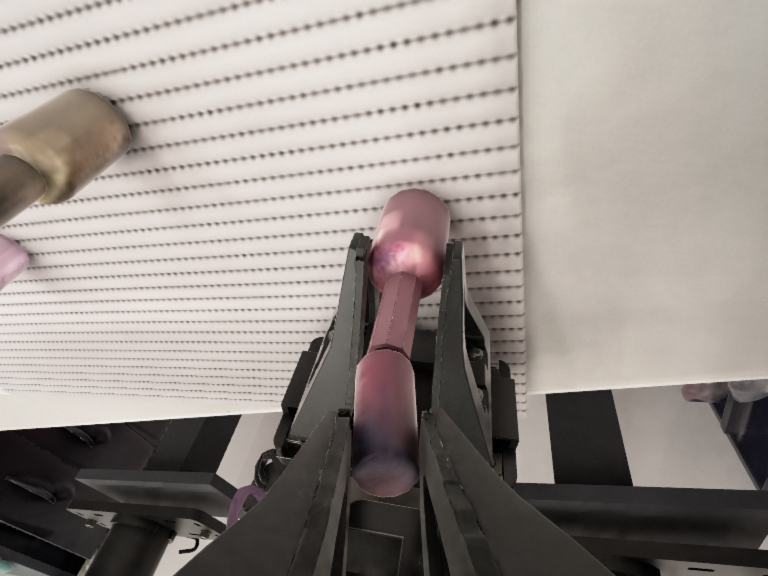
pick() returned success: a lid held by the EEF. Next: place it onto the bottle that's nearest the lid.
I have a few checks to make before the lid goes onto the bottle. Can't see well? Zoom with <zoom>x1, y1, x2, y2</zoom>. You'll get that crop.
<zoom>270, 300, 500, 530</zoom>
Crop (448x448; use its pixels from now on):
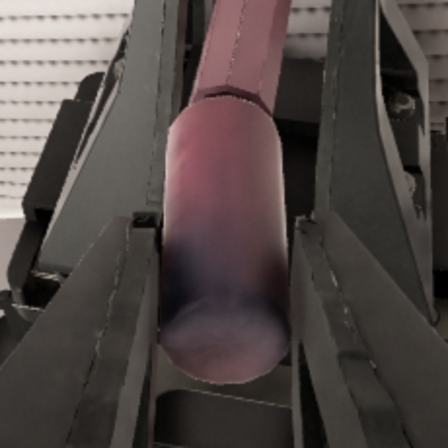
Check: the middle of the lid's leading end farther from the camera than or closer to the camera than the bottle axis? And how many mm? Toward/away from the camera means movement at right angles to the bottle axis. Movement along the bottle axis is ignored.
0.3 mm closer
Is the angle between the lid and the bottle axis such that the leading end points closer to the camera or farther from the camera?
farther
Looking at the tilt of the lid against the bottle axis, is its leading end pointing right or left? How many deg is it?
8° left
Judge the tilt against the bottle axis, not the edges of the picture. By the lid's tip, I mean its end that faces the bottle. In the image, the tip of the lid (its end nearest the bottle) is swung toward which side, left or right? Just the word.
left
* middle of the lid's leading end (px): (223, 140)
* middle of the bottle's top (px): (230, 111)
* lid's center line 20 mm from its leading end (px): (224, 246)
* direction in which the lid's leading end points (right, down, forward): [0.00, -0.47, 0.88]
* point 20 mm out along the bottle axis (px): (205, 236)
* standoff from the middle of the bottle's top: 5.3 mm
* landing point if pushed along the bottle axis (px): (229, 109)
